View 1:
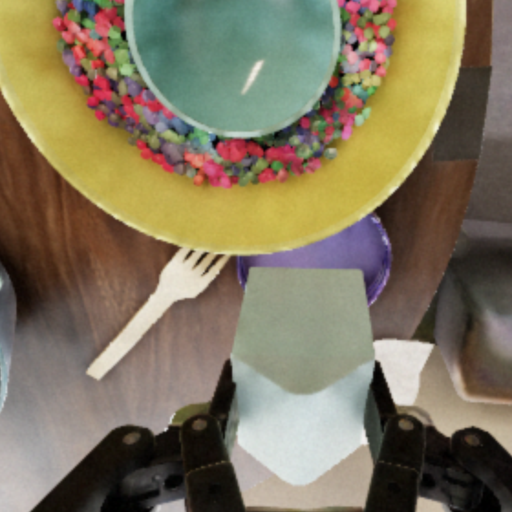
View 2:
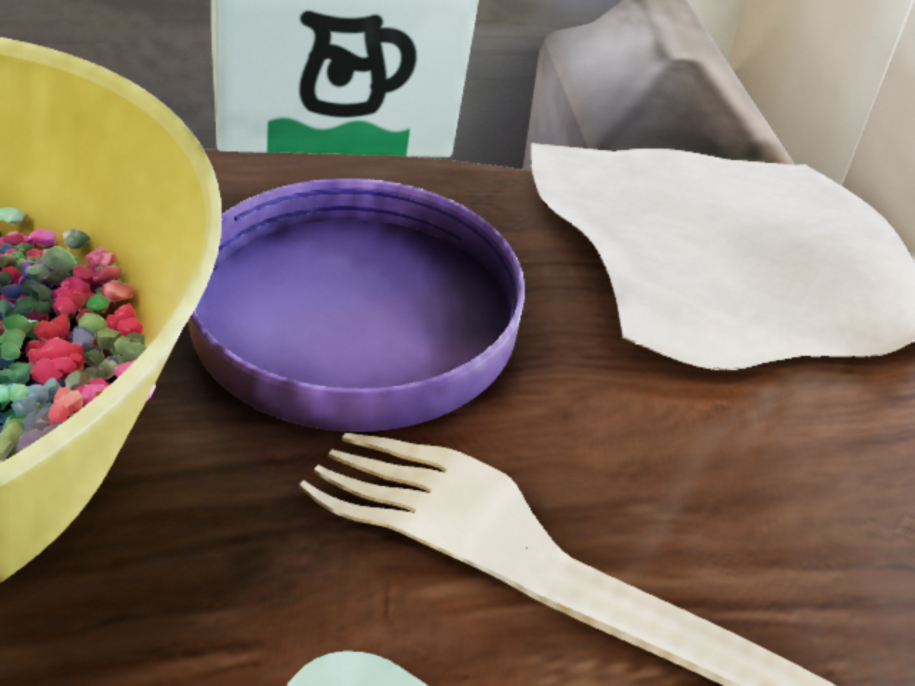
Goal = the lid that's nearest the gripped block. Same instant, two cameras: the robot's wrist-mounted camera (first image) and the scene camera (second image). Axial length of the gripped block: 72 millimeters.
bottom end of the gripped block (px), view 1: [304, 310]
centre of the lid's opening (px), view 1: [314, 265]
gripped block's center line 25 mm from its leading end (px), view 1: [303, 348]
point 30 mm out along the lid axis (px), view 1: [315, 293]
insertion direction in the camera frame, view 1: [-0.04, -0.49, 0.87]
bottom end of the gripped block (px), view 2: [325, 96]
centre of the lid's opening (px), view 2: [356, 271]
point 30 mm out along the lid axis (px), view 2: [357, 180]
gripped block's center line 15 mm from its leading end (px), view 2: [330, 37]
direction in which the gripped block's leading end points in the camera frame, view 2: [-0.15, 0.73, 0.67]
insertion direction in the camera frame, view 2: [-0.08, 0.74, 0.67]
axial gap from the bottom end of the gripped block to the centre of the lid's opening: 57.9 mm
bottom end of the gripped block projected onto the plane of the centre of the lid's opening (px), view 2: [327, 288]
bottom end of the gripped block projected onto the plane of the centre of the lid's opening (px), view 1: [304, 253]

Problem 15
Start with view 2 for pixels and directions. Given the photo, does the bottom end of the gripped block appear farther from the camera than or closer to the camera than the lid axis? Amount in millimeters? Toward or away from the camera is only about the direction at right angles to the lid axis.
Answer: 7.2 mm closer

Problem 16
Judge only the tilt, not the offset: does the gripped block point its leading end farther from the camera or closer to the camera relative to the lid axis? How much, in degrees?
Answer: 0 degrees
